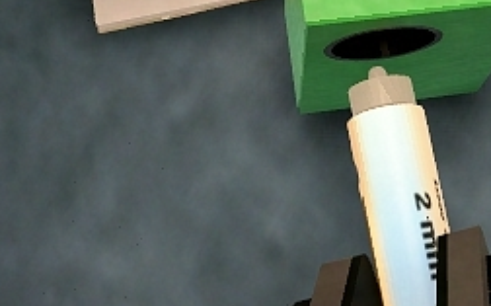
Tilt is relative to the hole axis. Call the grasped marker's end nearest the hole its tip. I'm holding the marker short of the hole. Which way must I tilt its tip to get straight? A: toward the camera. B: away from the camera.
A
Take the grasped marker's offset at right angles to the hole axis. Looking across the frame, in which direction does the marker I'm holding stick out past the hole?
To the left.
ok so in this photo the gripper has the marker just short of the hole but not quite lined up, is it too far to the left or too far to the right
too far to the left
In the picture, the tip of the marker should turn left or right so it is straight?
right
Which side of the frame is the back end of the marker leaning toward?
Right
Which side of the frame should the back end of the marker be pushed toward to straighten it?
Left
